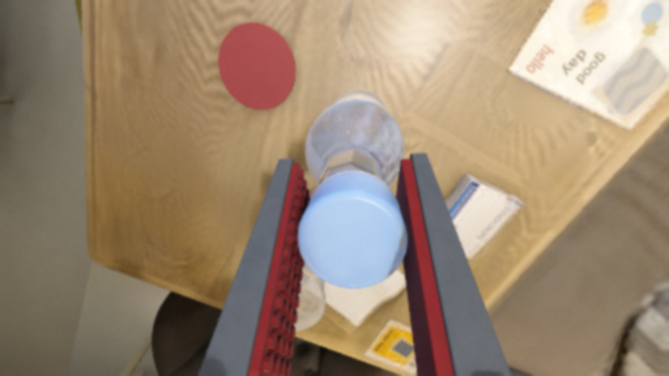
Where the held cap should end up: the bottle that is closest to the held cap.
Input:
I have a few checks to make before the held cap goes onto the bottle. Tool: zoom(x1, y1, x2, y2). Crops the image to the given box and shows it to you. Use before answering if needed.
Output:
zoom(290, 120, 430, 260)
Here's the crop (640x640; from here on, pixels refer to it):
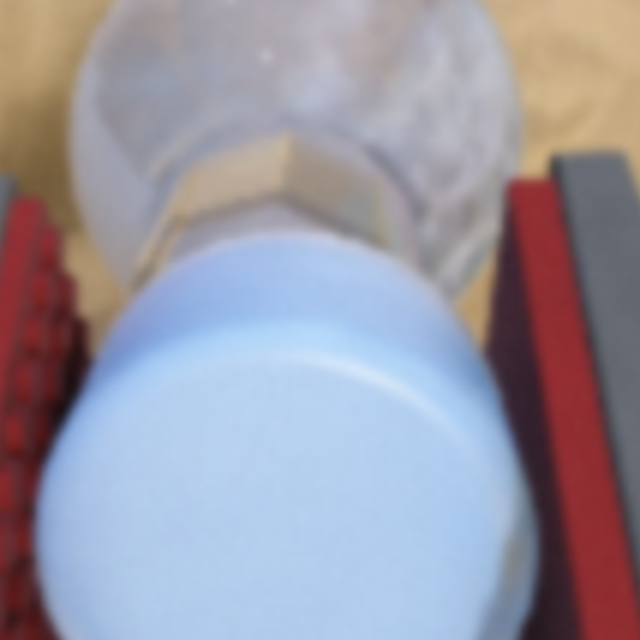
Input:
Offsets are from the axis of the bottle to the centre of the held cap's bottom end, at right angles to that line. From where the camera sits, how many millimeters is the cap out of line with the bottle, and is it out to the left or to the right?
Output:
2.7 mm, to the right
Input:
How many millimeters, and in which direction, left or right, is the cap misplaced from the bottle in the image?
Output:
2.7 mm, right
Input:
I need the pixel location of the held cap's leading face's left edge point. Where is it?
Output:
(89, 404)
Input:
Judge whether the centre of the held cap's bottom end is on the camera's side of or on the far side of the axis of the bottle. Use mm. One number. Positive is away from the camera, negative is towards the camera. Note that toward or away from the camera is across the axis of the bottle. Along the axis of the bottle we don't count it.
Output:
1.9
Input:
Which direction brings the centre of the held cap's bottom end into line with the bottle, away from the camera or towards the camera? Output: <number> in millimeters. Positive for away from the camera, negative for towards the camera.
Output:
-1.9
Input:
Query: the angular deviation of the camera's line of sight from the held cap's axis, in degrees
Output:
22.7
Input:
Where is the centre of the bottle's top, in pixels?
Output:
(267, 332)
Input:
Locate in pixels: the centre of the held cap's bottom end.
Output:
(289, 427)
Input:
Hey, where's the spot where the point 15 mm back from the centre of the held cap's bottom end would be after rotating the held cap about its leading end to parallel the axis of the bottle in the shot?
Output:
(281, 535)
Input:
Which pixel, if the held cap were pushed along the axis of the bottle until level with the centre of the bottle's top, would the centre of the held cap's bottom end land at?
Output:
(295, 354)
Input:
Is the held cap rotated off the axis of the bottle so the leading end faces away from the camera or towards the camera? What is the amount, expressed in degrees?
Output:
6.2° away
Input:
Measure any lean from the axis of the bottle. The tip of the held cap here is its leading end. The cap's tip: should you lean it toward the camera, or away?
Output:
toward
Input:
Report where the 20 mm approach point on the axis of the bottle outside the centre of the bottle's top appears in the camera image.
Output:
(252, 444)
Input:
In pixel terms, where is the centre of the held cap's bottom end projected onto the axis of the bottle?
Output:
(258, 402)
